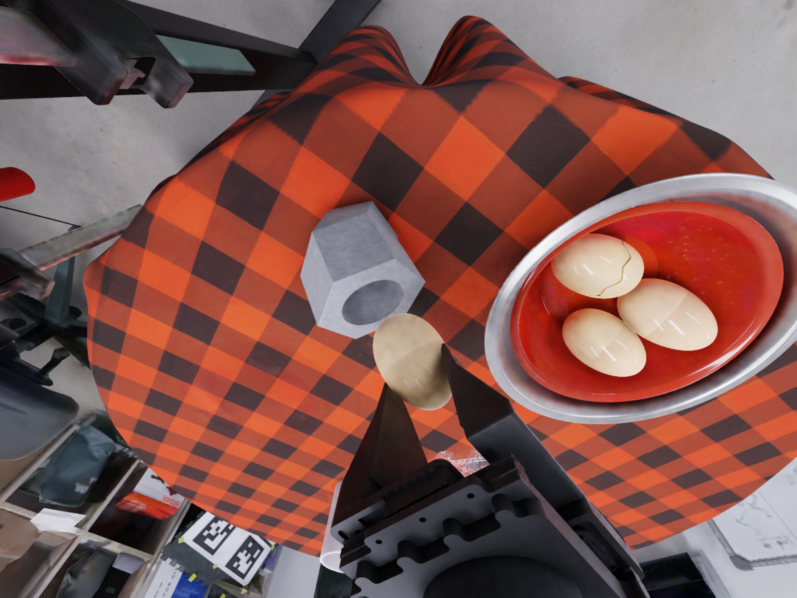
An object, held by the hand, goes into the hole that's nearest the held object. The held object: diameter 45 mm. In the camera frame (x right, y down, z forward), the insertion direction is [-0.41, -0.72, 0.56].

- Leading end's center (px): (388, 318)
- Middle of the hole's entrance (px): (373, 303)
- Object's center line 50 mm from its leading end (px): (428, 384)
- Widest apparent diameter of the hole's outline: 66 px
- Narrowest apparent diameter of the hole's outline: 38 px
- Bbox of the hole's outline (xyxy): [341, 279, 403, 325]
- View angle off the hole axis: 55°
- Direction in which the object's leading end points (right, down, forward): [-0.51, -0.79, 0.34]
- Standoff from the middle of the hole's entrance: 16 mm
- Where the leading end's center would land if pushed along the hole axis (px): (379, 301)
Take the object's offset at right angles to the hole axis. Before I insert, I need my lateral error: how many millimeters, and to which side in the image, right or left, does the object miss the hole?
4 mm, right
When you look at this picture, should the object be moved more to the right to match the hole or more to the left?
left
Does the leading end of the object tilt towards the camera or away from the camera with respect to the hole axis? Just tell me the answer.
Towards
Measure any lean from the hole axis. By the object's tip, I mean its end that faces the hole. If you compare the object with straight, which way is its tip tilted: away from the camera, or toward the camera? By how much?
Toward the camera, 14 degrees
